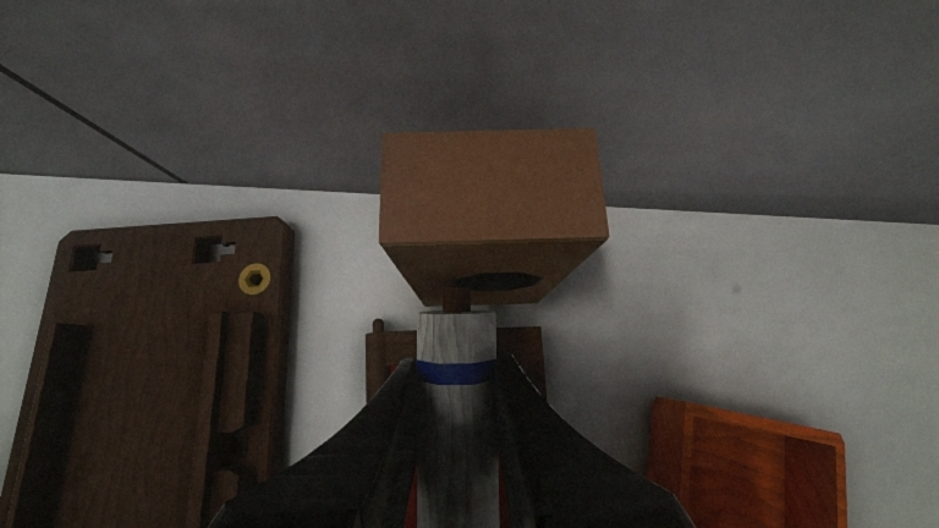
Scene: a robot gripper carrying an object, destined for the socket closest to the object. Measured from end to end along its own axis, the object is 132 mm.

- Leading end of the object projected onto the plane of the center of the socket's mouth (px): (456, 281)
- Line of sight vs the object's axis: 89 deg
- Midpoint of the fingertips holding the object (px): (457, 381)
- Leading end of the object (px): (456, 286)
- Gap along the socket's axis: 0.001 m
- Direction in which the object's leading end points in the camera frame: [-0.01, -1.00, 0.08]
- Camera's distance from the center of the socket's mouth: 12.6 cm
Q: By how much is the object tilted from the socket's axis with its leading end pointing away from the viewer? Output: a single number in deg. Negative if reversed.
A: -10
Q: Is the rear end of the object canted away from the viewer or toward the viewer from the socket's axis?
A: Away
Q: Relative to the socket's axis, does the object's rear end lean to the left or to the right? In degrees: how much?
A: Left, 1 deg
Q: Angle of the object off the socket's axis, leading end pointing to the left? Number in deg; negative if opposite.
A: -1
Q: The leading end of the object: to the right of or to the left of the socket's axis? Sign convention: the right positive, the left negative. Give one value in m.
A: -0.013
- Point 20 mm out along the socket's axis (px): (500, 345)
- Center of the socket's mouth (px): (496, 282)
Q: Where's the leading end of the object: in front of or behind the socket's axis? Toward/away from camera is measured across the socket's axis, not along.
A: In front
